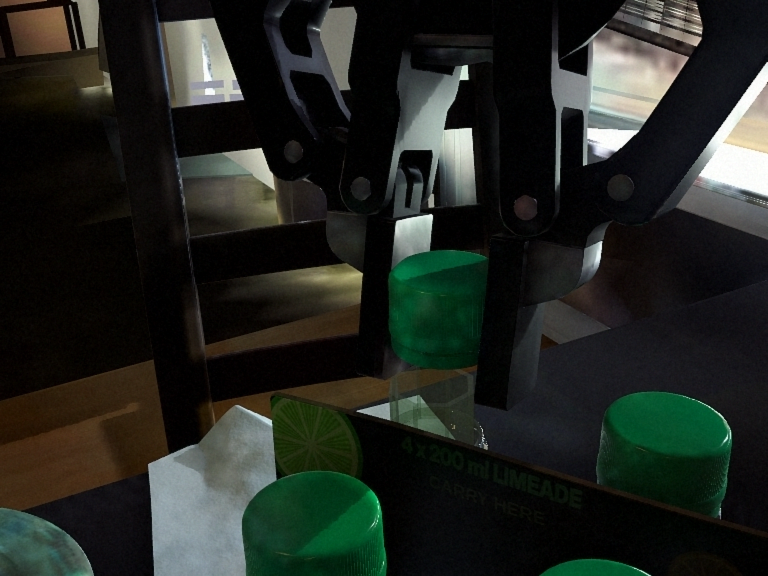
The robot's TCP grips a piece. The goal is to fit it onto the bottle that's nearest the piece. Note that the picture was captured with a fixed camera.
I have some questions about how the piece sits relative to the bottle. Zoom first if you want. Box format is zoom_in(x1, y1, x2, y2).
zoom_in(360, 220, 610, 470)
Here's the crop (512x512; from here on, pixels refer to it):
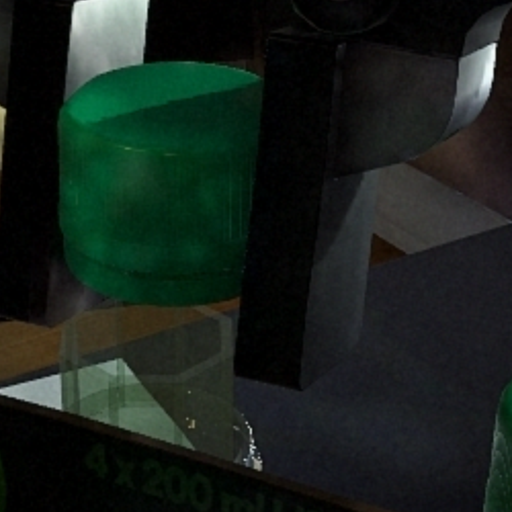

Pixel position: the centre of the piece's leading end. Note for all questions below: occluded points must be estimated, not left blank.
(175, 251)

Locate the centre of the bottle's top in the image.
(146, 336)

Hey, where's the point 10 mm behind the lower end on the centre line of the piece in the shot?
(174, 171)

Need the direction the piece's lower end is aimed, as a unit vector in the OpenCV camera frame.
[0.04, 0.91, 0.42]

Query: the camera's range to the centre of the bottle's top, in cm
19.9 cm

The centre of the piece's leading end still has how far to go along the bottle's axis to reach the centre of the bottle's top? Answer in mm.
9.2 mm

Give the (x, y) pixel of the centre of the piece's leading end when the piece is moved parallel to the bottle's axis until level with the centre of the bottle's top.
(176, 323)

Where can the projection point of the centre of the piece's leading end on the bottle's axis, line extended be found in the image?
(144, 264)

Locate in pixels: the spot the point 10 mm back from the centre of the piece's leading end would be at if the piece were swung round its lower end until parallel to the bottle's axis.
(174, 171)

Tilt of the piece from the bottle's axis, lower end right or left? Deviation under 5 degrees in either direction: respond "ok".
ok

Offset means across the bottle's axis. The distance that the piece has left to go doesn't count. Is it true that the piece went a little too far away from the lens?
Yes

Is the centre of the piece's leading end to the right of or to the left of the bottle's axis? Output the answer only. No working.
right

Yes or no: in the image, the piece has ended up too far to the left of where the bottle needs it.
No
